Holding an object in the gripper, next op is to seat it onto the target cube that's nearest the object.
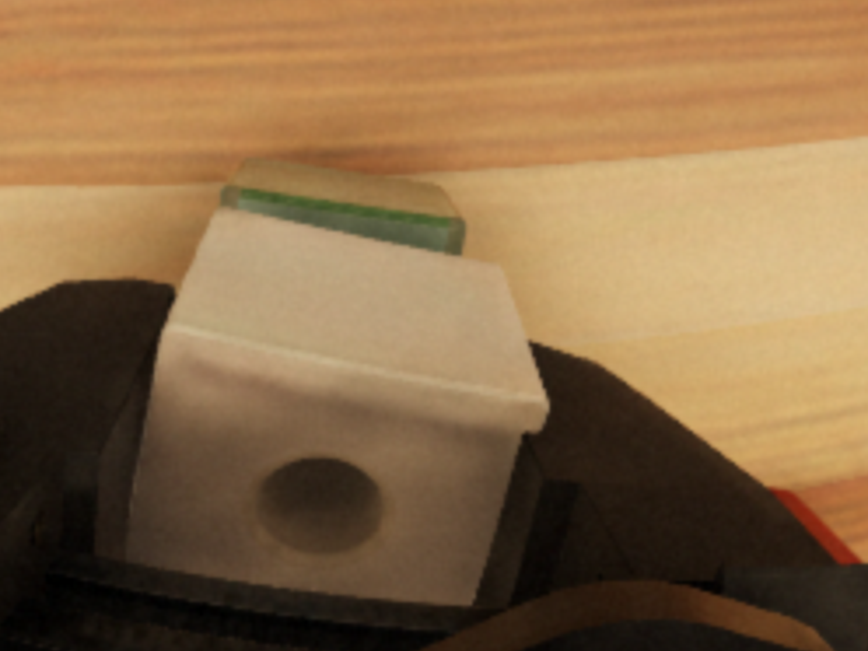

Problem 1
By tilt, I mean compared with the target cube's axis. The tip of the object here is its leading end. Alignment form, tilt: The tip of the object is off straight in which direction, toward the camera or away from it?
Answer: The tip is off straight by 9° toward the camera.

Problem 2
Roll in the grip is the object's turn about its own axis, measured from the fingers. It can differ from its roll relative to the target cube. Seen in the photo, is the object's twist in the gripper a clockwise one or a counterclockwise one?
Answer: It's a clockwise twist.

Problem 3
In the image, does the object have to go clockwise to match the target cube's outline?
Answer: No.

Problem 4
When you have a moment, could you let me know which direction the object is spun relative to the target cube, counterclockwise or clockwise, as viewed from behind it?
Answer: Clockwise
